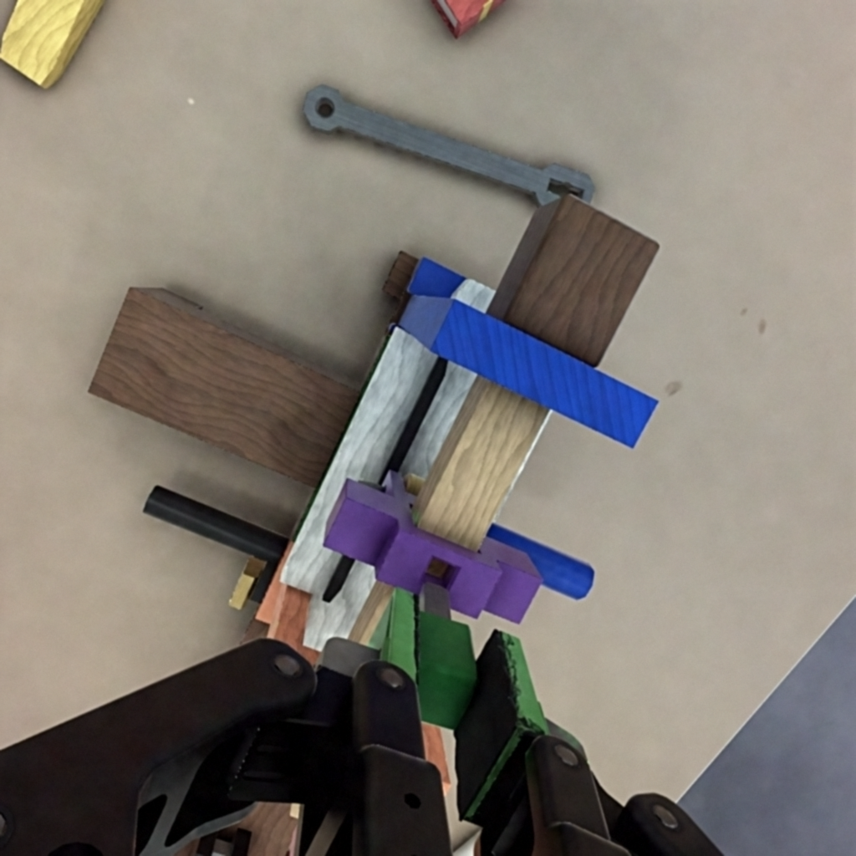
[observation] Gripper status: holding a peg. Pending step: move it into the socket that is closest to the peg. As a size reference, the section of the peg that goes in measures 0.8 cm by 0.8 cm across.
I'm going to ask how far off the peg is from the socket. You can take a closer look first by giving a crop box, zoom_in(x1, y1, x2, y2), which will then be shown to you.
zoom_in(380, 530, 500, 650)
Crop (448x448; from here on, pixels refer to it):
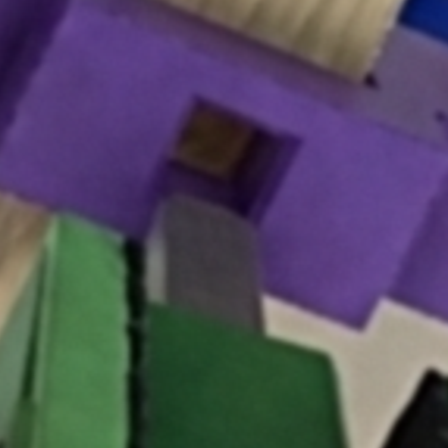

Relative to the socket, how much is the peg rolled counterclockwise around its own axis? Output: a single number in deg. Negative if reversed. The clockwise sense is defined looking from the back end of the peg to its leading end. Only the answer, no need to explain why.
7

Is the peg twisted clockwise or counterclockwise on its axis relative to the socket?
counterclockwise

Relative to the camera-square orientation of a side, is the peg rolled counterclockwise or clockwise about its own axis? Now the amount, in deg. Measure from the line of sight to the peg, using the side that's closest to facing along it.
clockwise, 21°

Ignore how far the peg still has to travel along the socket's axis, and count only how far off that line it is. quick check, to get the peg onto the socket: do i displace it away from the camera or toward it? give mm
toward the camera, 3 mm

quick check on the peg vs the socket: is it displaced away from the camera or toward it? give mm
away from the camera, 3 mm

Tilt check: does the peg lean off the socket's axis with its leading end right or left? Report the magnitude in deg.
right, 5°

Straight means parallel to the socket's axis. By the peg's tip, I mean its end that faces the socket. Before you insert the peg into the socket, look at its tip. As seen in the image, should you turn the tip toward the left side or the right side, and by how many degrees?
The left side, 5 degrees
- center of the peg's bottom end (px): [192, 226]
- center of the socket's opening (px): [220, 169]
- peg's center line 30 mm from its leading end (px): [201, 428]
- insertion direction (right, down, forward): [-0.11, -0.21, 0.97]
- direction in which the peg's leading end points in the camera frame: [-0.02, -0.22, 0.97]
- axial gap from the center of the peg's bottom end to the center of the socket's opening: 3 mm
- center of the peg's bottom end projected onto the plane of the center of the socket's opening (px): [187, 208]
